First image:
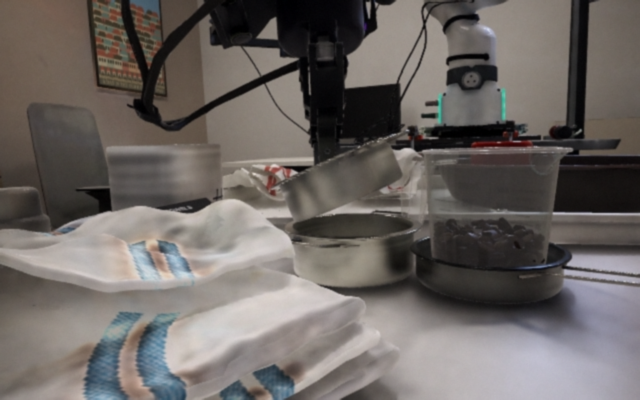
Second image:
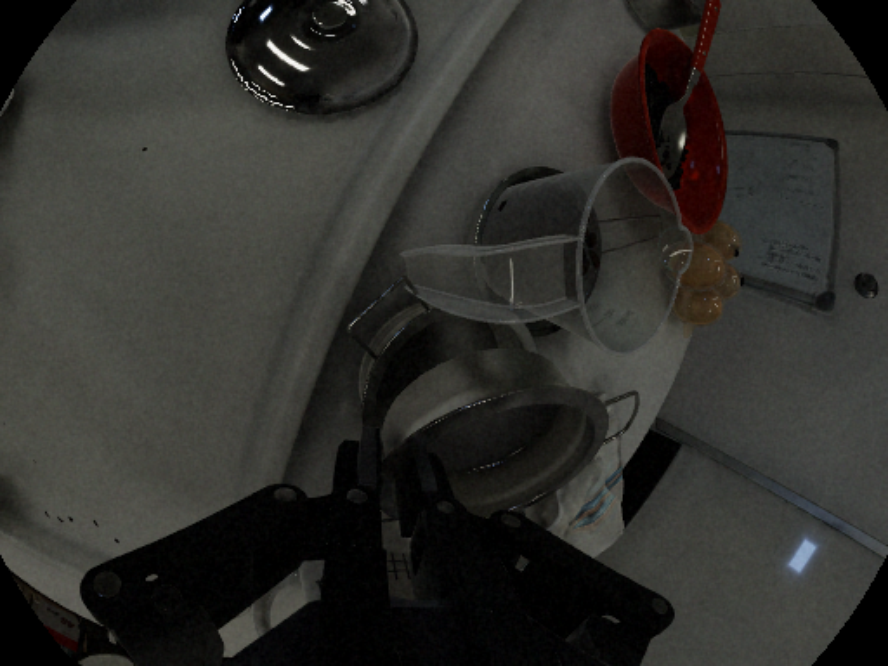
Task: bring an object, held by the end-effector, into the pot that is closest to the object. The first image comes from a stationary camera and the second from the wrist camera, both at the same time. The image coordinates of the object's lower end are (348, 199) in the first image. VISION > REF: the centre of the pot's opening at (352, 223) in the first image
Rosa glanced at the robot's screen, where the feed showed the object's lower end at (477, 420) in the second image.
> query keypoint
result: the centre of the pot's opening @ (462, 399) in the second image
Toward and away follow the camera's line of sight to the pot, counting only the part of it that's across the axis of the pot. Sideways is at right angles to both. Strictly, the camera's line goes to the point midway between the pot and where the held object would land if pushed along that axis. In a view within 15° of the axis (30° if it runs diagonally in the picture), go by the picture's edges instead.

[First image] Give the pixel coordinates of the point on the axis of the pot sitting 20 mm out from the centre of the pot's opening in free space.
(351, 196)

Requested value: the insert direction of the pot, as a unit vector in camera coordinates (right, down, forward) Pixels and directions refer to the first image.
[0.03, 0.99, 0.13]

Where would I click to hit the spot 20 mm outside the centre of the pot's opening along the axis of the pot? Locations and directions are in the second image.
(483, 419)

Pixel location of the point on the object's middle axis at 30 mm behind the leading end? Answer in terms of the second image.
(498, 476)

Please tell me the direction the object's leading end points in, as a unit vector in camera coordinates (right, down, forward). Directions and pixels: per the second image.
[-0.22, -0.58, 0.78]

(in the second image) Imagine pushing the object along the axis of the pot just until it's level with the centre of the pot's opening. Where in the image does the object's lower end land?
(458, 403)

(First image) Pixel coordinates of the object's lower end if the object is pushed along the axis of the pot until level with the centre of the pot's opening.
(349, 223)

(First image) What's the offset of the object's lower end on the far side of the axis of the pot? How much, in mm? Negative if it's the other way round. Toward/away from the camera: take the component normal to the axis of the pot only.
0.9

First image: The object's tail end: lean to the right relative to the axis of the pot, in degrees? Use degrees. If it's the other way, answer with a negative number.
-22

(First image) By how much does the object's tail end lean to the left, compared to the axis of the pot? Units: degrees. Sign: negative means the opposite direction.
22

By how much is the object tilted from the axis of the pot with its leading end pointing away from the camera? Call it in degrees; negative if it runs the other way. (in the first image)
-4

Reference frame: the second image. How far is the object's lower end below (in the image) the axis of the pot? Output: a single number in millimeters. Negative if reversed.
2.3

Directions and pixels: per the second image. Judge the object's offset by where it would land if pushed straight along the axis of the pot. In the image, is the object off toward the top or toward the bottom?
Bottom
